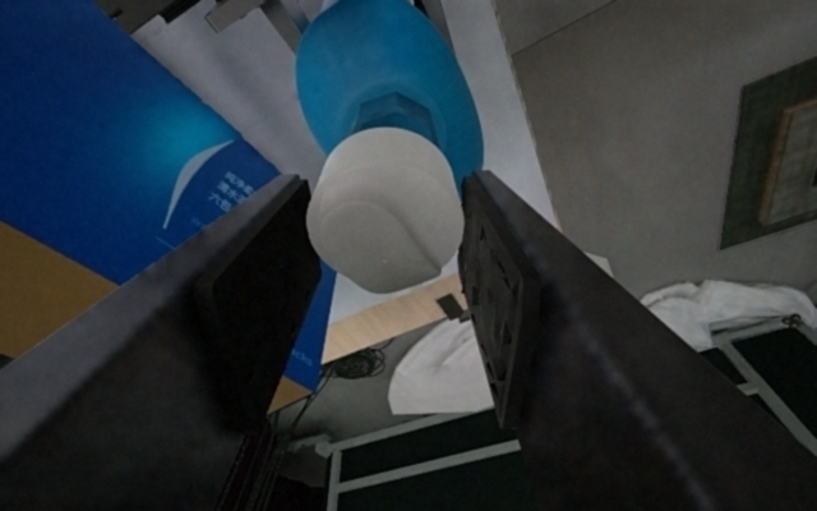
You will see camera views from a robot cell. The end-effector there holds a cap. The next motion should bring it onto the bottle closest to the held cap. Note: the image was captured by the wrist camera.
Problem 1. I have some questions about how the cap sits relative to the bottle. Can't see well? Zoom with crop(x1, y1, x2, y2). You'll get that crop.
crop(290, 10, 530, 250)
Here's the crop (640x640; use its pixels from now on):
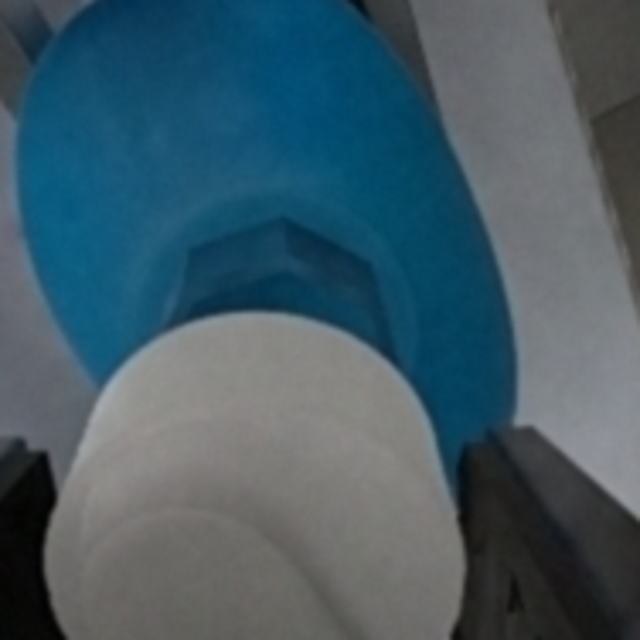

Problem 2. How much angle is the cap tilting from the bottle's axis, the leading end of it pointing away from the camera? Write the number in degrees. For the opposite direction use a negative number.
-2.1

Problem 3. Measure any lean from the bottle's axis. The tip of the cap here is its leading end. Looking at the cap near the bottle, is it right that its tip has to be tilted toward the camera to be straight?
No

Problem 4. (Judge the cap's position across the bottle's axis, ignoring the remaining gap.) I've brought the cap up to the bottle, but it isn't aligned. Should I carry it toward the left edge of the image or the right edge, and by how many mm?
The right edge, 1.7 mm

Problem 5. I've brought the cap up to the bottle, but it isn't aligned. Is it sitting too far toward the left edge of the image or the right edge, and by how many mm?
The left edge, 1.7 mm

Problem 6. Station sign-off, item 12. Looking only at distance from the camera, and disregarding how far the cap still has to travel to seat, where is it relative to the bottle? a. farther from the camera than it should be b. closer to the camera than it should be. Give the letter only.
a

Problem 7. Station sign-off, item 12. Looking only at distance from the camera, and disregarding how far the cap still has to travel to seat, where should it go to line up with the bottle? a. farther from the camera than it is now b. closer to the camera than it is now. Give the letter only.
b

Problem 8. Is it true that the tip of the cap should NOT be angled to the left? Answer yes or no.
no

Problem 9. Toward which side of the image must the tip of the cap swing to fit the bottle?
Left
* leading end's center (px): (262, 484)
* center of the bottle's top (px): (277, 391)
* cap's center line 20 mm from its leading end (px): (254, 629)
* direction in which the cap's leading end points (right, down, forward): [-0.01, -0.67, 0.75]
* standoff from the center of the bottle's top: 15.0 mm
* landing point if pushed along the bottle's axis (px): (260, 410)
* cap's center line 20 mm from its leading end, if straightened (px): (264, 621)
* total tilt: 3.0°
